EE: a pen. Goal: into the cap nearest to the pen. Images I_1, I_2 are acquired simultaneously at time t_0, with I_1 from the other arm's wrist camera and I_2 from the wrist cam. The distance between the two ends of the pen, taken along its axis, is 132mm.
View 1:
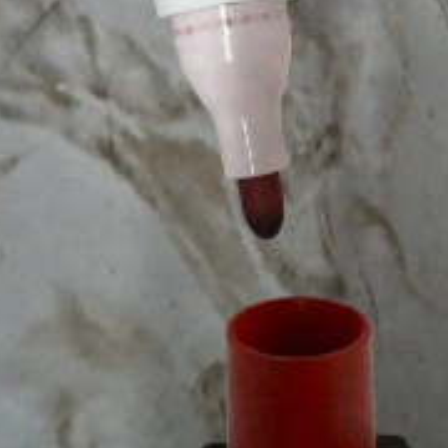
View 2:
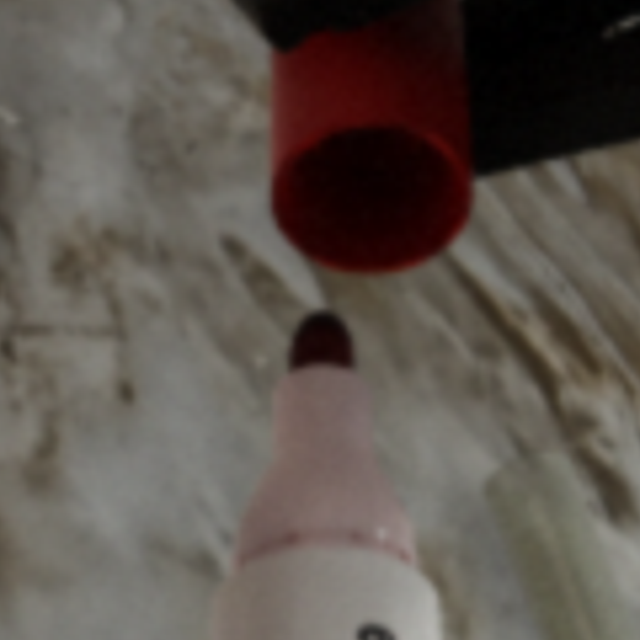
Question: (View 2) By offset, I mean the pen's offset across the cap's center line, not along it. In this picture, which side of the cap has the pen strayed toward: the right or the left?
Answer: It has strayed toward the left.
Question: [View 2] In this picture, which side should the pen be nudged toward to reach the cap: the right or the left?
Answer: It should be nudged toward the right.
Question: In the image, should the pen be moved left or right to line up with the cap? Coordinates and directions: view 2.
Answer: Right
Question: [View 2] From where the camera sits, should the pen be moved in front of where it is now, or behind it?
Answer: in front
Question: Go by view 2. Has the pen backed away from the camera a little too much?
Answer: Yes
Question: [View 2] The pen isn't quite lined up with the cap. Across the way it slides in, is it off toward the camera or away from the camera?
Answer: away
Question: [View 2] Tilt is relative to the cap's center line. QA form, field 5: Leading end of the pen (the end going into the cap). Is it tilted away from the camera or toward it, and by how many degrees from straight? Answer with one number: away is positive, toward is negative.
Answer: -10°
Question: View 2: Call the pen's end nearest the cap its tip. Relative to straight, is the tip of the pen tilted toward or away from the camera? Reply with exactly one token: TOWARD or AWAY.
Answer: TOWARD
